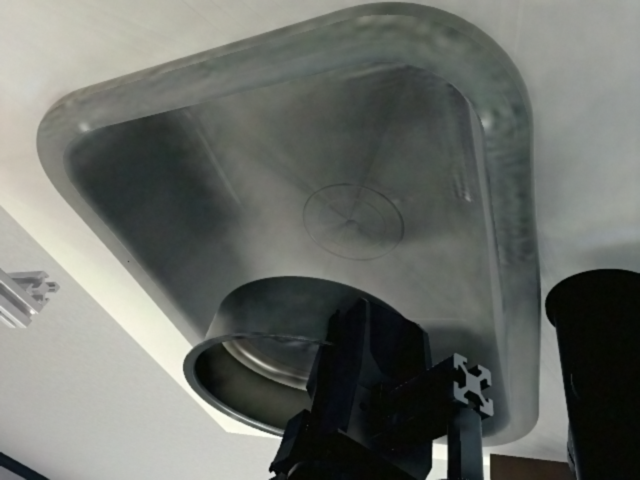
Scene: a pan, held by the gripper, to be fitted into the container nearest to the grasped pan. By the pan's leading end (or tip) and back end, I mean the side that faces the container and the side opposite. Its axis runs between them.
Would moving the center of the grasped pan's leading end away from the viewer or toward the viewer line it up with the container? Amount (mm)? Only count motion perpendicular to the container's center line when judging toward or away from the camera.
Away, 1.9 mm
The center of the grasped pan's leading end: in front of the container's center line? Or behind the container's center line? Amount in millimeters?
In front, 1.9 mm
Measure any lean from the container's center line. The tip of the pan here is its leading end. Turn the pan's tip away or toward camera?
away
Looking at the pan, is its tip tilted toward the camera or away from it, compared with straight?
toward
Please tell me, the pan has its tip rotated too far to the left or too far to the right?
Too far to the left.
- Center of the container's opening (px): (319, 321)
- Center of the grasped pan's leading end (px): (317, 336)
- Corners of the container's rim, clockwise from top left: (26, 139), (485, 28), (522, 448), (263, 420)
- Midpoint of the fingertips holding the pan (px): (370, 321)
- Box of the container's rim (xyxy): [26, 28, 522, 448]
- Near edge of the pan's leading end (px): (335, 278)
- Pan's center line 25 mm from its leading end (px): (306, 389)
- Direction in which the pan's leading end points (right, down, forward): [0.18, -0.73, 0.66]
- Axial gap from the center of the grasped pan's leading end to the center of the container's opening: 8.8 mm
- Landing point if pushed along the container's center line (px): (322, 320)
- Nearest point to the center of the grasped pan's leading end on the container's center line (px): (314, 337)
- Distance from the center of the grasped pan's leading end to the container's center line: 2.2 mm
